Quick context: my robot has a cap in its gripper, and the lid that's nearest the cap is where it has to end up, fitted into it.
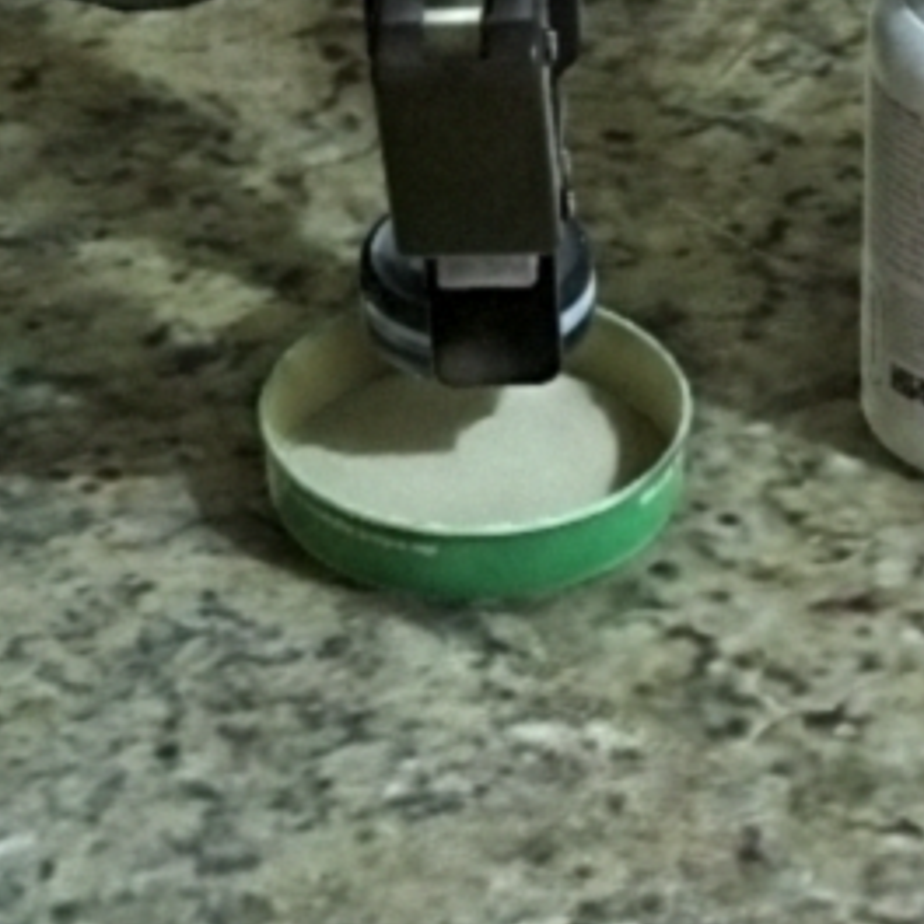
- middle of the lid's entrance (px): (475, 405)
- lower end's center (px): (479, 314)
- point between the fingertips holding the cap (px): (504, 298)
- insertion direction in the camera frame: [-0.03, 0.82, 0.57]
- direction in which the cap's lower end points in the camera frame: [-0.01, 0.78, 0.63]
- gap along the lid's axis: 4 mm
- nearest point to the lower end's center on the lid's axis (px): (474, 387)
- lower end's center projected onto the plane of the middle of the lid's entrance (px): (479, 332)

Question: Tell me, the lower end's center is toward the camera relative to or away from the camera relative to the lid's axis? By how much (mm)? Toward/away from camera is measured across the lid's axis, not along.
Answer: away, 22 mm

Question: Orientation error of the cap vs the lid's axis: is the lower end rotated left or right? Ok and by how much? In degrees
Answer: right, 2 deg

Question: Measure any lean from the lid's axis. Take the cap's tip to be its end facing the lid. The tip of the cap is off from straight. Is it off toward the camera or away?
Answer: away

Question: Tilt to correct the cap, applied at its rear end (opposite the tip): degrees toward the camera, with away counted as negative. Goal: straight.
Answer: -4°
